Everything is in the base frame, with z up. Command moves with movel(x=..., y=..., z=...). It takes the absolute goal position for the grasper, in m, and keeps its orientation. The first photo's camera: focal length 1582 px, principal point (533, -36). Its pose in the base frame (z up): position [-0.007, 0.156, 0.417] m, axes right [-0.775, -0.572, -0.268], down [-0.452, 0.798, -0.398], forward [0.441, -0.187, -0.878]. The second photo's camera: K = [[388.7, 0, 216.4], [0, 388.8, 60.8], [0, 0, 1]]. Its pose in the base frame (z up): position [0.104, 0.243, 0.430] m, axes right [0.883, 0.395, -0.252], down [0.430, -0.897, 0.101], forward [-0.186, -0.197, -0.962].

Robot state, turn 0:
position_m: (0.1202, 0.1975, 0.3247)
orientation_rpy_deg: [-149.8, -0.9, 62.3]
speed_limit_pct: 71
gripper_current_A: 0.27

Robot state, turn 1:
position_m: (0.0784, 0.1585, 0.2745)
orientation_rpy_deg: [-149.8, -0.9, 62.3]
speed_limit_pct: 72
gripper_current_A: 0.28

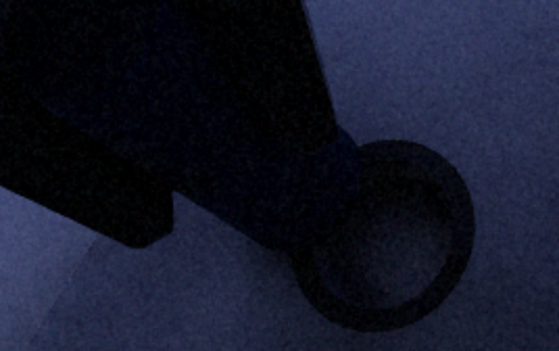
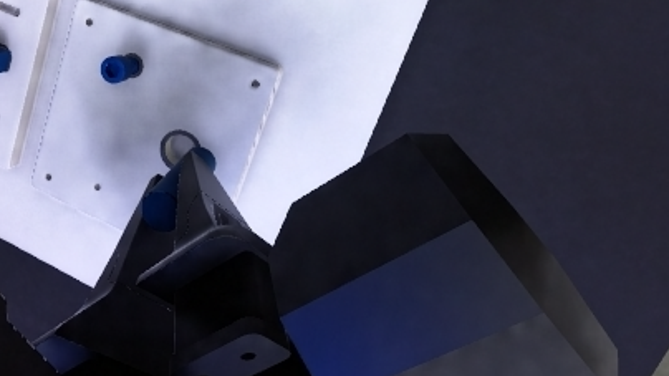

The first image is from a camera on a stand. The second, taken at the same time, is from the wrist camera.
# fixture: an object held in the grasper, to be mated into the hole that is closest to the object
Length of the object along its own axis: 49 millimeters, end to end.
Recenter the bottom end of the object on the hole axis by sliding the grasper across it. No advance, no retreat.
movel(x=0.0670, y=0.1576, z=0.2745)

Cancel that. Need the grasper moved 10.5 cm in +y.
movel(x=0.0784, y=0.2635, z=0.2745)

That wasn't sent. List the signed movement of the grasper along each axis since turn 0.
(-0.0418, -0.0390, -0.0502)
